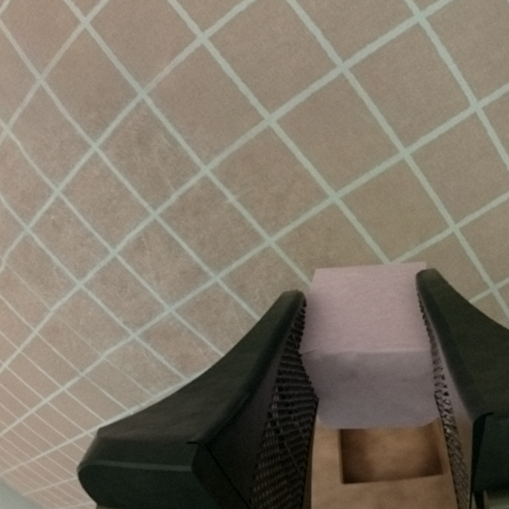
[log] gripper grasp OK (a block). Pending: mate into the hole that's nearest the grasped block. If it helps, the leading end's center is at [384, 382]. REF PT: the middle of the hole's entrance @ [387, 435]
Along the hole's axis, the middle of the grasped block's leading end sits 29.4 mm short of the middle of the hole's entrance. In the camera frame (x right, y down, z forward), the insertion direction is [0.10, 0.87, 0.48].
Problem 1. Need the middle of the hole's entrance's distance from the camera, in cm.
15.7 cm

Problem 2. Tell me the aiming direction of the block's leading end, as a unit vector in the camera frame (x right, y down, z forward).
[0.20, 0.87, 0.45]

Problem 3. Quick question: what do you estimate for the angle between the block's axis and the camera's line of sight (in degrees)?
42 degrees

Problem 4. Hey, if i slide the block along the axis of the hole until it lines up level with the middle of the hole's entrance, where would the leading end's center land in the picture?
[387, 435]

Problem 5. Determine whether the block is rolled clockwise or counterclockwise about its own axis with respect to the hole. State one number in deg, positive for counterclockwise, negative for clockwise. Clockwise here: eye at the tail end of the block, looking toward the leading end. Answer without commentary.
-9

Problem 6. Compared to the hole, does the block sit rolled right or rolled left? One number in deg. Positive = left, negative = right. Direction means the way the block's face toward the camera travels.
9

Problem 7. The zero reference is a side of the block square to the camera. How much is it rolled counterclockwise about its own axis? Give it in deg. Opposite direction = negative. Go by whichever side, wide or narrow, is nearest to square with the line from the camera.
-14

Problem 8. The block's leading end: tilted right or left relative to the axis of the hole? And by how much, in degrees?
Right, 6 degrees

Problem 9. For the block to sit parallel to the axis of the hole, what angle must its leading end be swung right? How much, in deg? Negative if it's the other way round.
-6

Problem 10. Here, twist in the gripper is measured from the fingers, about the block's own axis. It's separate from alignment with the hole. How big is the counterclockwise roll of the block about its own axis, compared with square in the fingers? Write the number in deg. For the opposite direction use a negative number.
-8
